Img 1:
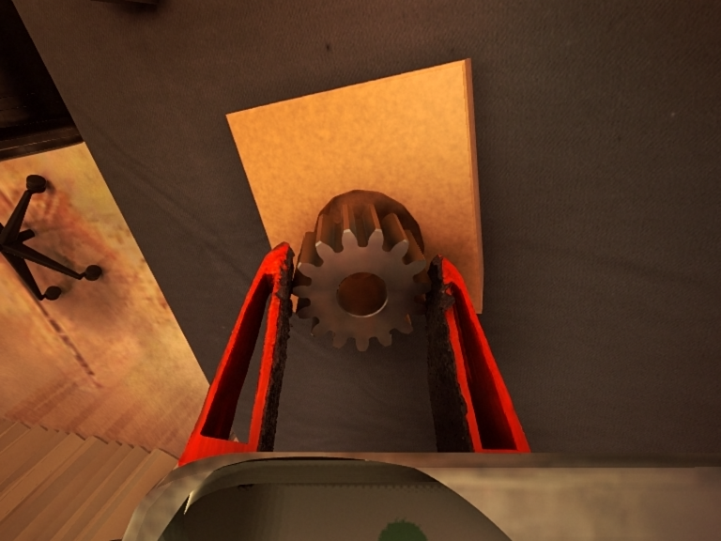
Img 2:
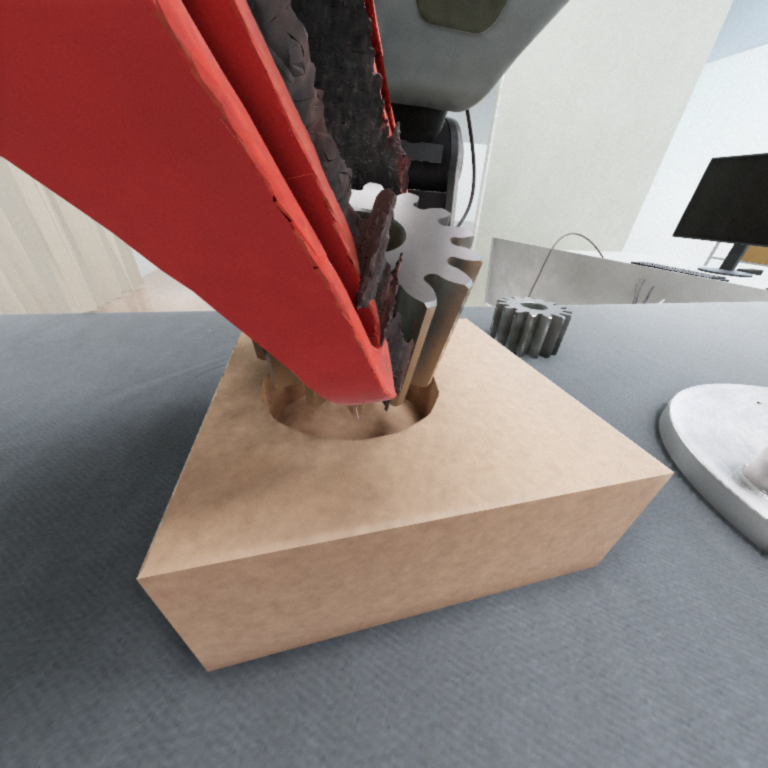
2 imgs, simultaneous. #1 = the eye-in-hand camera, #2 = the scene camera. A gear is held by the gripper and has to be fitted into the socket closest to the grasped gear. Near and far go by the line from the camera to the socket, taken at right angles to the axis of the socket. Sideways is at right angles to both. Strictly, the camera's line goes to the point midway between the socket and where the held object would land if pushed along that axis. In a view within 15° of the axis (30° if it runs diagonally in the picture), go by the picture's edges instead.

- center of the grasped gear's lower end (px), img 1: [358, 260]
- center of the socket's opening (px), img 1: [366, 245]
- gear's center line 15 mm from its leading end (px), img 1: [360, 279]
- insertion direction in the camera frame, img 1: [0.30, -0.49, 0.82]
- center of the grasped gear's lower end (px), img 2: [352, 337]
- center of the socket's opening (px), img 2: [352, 381]
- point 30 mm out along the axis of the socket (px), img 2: [352, 255]
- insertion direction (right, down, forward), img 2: [-0.06, 0.85, 0.53]
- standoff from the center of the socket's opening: 12.2 mm
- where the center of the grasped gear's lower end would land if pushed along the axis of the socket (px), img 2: [352, 381]
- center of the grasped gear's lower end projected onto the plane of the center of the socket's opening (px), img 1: [367, 245]
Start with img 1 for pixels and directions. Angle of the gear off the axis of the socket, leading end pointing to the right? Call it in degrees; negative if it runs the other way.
-16
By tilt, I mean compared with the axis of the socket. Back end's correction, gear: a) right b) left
b
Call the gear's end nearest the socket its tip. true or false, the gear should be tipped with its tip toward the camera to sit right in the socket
true
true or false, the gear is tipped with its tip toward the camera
false
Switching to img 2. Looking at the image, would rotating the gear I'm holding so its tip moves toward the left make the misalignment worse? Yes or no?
Yes
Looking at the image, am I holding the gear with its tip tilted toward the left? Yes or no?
Yes
